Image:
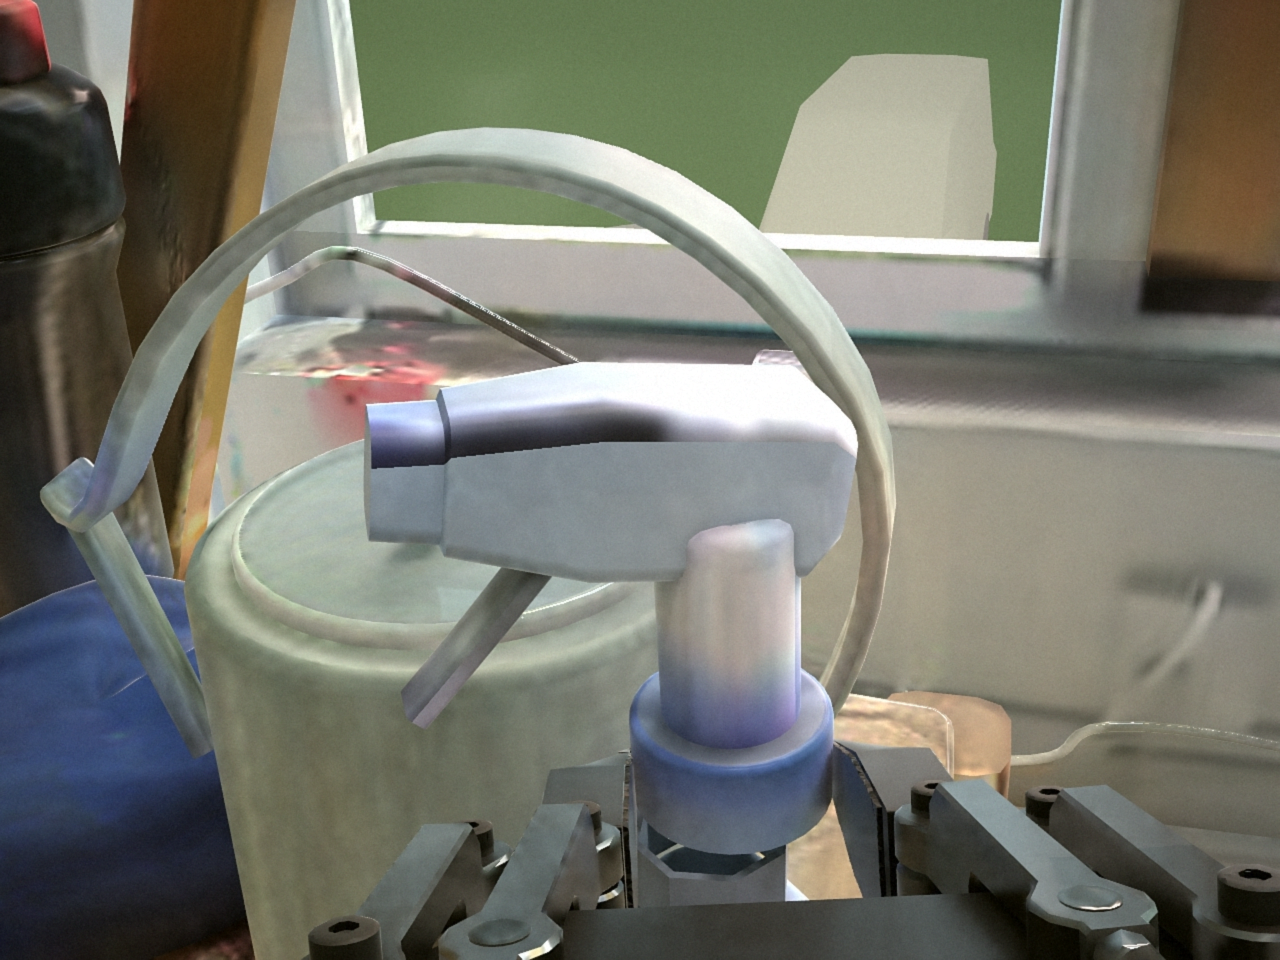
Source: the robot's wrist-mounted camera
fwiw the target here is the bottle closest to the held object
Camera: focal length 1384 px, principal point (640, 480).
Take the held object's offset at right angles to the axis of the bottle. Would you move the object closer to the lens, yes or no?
Yes
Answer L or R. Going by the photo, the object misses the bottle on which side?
R
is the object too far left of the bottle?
no
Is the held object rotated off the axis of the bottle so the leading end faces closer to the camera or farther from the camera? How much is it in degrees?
Farther, 0.7°
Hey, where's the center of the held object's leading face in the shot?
(732, 785)
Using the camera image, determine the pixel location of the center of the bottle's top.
(710, 826)
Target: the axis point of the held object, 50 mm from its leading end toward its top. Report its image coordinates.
(725, 515)
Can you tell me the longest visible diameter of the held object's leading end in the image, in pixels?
198 px
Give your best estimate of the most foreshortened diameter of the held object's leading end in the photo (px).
129 px
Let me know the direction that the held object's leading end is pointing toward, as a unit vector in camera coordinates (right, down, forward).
[0.05, 0.89, 0.45]
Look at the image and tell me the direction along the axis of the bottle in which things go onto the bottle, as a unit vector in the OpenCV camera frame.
[0.03, 0.90, 0.44]
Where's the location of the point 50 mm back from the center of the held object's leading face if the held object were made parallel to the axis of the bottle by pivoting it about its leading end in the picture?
(730, 513)
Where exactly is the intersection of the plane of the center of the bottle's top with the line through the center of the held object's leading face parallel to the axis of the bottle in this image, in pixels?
(732, 816)
